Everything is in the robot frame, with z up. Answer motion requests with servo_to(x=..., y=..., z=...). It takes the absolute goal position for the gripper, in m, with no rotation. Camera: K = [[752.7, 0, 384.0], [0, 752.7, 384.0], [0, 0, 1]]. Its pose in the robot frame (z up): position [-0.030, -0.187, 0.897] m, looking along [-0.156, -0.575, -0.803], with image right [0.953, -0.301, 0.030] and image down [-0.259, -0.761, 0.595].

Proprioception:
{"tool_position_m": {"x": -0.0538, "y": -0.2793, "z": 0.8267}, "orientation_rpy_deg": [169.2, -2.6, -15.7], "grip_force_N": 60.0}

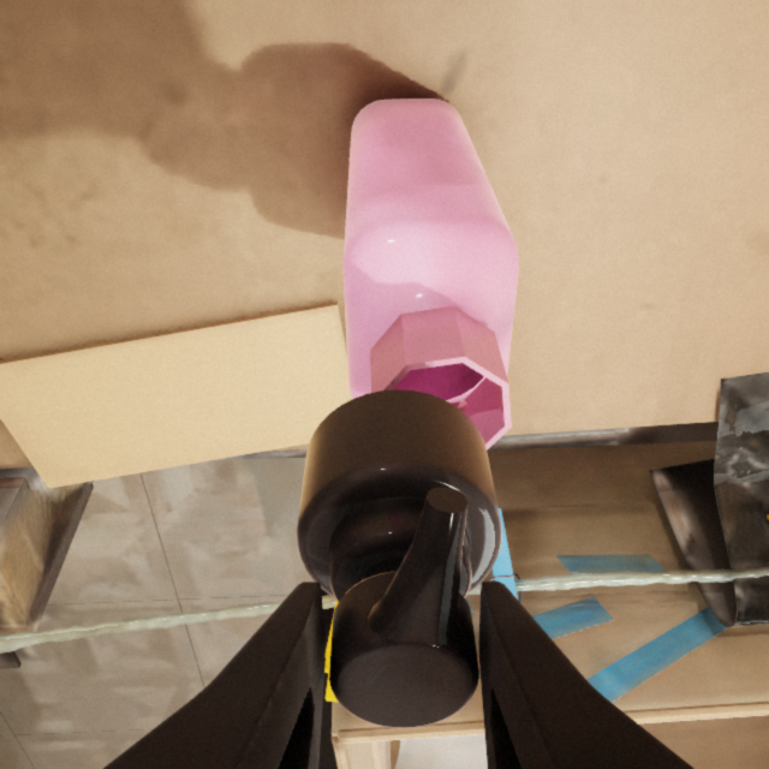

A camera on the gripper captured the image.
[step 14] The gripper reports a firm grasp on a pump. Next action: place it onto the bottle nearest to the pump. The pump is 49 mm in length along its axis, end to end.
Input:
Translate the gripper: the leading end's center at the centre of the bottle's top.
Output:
servo_to(x=-0.0435, y=-0.2796, z=0.8150)
